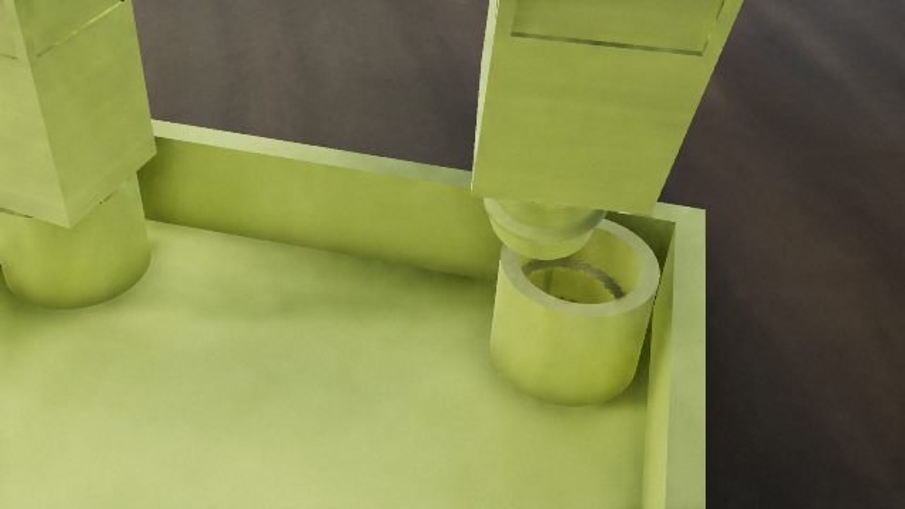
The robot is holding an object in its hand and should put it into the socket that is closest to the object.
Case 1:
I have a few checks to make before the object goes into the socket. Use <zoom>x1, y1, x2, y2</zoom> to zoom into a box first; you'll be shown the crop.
<zoom>320, 0, 730, 410</zoom>
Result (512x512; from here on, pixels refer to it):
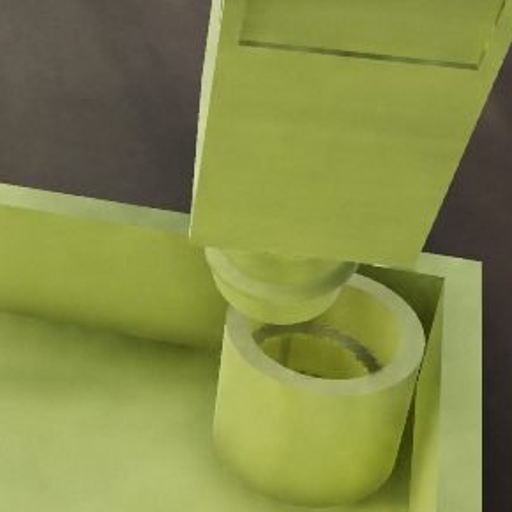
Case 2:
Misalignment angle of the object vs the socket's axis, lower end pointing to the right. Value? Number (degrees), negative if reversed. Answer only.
-4
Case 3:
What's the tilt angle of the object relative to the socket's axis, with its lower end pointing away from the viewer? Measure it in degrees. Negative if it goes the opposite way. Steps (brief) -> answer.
If it were straight, the object would be seen about 53° from end-on
It's seen about 35° from end-on
Its rear end leans 53 - 35 = 18° toward the viewer, so its lower end points away from the viewer
Answer: 18
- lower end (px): (277, 270)
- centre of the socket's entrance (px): (325, 327)
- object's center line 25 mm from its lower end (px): (303, 169)
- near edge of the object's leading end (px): (265, 325)
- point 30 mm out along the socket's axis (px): (354, 169)
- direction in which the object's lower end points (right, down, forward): [-0.07, 0.53, 0.85]
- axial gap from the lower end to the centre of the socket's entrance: 10.3 mm
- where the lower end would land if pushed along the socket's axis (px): (269, 321)
